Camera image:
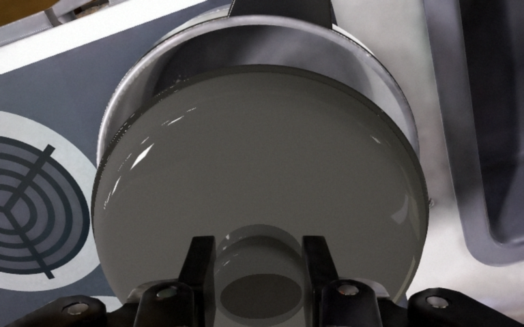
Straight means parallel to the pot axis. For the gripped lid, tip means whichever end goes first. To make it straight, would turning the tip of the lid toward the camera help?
Yes
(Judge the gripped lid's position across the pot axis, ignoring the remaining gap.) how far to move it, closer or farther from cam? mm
closer, 10.3 mm
